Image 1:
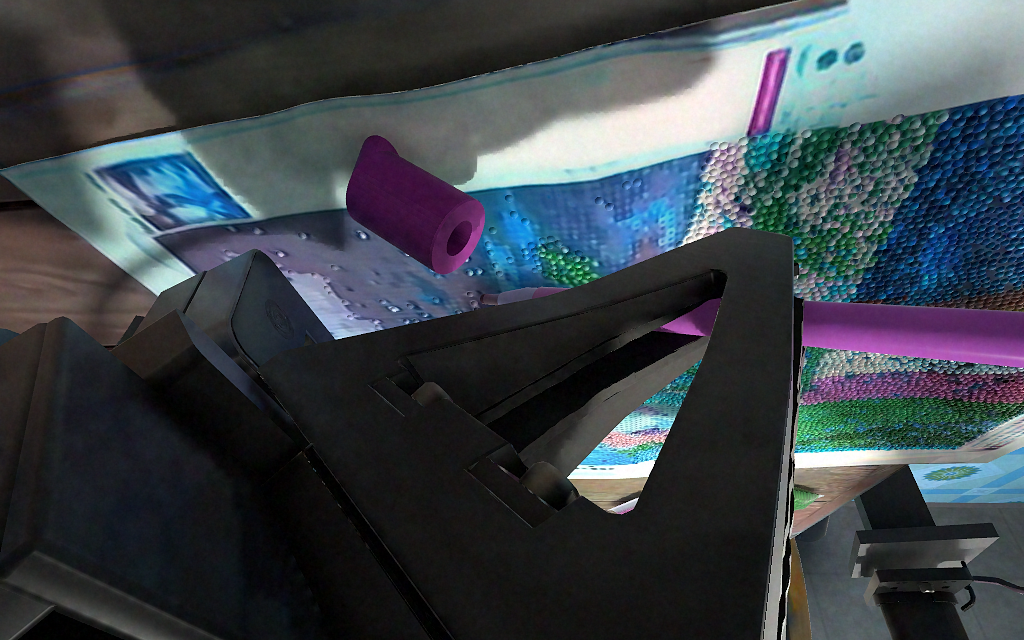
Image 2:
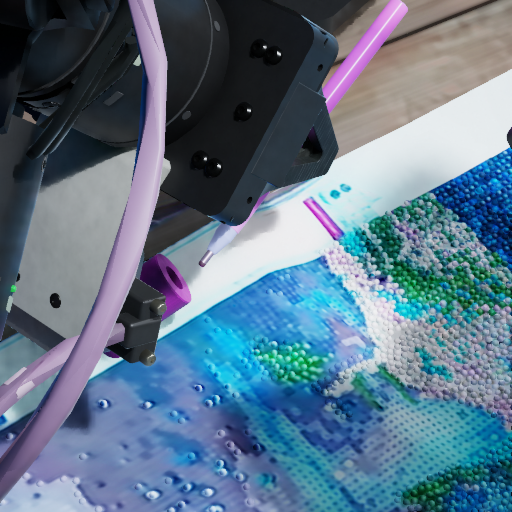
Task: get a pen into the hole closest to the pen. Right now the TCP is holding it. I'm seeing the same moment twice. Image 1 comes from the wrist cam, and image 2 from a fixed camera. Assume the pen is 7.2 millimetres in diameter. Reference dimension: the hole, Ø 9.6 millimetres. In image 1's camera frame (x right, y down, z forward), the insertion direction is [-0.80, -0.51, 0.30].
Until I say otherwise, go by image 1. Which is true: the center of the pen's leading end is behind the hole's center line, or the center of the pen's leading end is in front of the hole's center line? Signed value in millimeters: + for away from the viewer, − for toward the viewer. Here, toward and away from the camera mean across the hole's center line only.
1.9
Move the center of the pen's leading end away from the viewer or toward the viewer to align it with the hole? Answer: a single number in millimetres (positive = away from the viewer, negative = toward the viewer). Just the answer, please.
-1.9
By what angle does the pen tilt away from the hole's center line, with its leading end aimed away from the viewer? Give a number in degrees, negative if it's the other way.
20.6
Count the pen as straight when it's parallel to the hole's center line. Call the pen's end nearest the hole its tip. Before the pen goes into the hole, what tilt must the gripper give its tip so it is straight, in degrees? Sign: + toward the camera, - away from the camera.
+20.6°
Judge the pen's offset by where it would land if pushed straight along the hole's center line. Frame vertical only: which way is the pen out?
Toward the bottom
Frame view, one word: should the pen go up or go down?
up
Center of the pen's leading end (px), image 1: (482, 298)
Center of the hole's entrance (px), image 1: (459, 238)
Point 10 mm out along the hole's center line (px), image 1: (492, 257)
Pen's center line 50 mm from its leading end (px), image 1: (697, 315)
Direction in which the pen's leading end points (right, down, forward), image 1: [-0.80, -0.08, 0.59]
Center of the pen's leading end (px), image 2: (200, 265)
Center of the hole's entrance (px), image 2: (174, 277)
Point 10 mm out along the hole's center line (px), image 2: (197, 262)
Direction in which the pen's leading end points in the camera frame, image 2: [-0.59, 0.78, -0.18]
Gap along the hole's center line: 12.7 mm
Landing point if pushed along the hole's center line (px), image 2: (171, 285)
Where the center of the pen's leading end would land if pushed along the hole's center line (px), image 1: (442, 273)
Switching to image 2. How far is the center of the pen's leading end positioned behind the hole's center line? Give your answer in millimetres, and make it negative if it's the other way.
-9.5
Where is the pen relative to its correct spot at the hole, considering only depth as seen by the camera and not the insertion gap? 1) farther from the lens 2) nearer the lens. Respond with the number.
2
